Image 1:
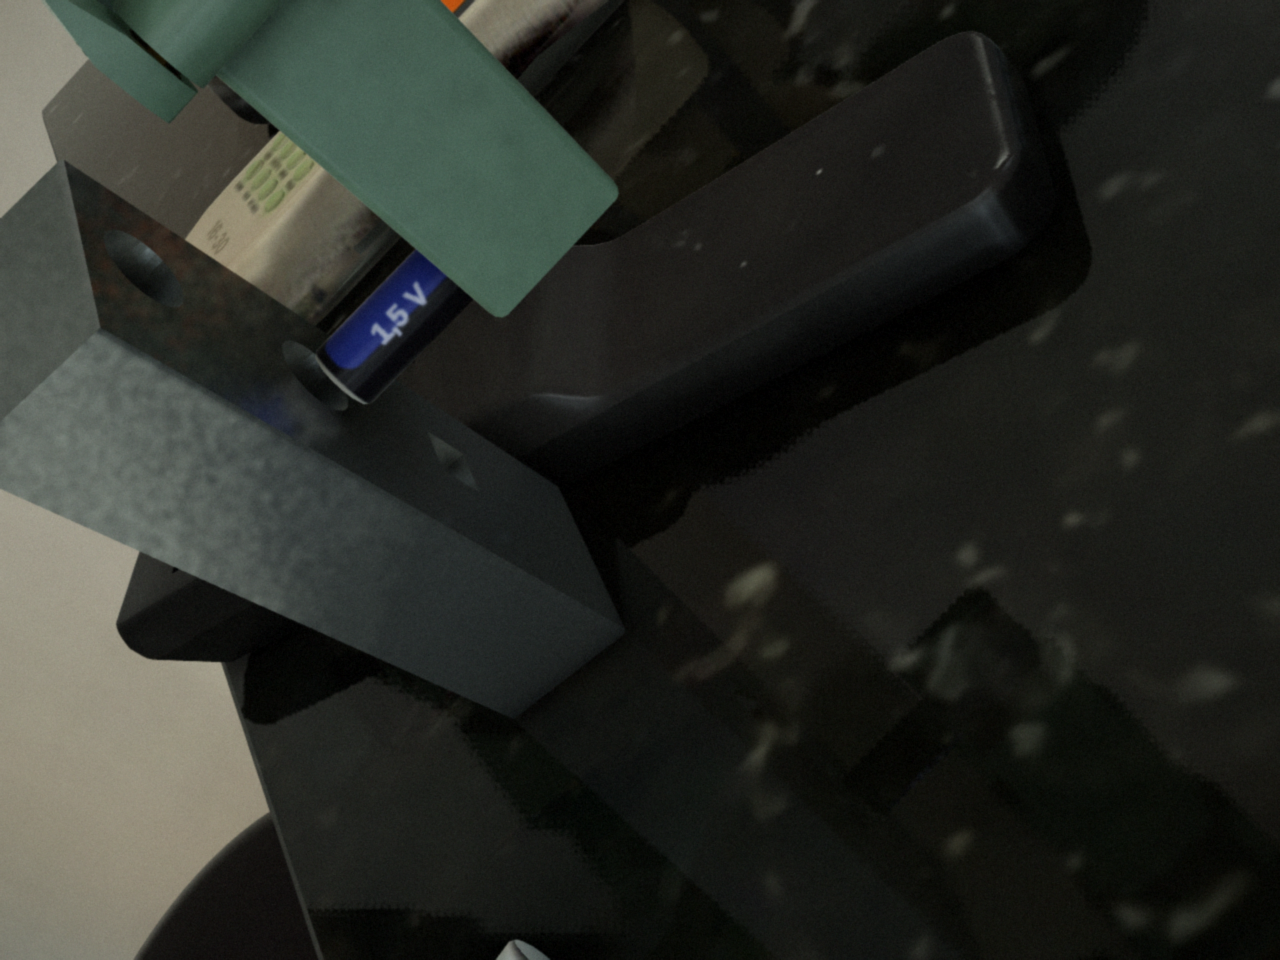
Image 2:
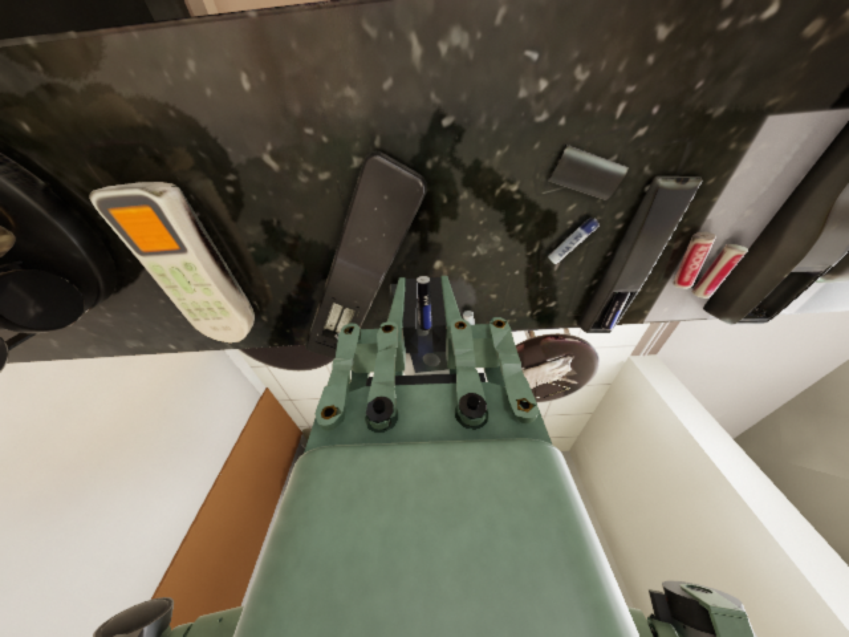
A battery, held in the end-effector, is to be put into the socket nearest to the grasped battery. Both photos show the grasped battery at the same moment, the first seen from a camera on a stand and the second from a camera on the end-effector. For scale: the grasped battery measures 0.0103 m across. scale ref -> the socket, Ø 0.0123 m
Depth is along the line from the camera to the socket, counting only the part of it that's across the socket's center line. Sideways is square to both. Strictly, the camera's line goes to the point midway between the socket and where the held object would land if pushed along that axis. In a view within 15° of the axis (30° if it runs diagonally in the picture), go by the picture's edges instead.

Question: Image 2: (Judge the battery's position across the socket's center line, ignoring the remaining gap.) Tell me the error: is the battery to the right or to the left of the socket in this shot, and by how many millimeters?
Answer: To the right, 2.7 millimeters
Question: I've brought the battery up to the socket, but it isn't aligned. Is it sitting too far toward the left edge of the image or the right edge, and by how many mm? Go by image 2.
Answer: The right edge, 2.7 mm
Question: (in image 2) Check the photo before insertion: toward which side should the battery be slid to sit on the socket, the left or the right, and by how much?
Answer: The left, 2.7 mm
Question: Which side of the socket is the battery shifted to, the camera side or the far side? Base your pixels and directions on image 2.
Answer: The far side, 2.1 mm.
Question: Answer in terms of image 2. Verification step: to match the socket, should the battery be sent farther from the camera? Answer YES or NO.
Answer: NO
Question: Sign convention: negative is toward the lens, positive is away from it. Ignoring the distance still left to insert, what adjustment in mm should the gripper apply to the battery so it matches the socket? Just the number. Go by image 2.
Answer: -2.1
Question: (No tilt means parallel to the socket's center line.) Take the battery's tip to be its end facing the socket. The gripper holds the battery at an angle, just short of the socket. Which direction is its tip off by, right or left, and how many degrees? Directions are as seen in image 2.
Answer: Right, 11.6 degrees
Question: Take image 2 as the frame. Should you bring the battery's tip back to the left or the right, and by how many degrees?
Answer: The left, 11.6°
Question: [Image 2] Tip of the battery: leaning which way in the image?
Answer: Right
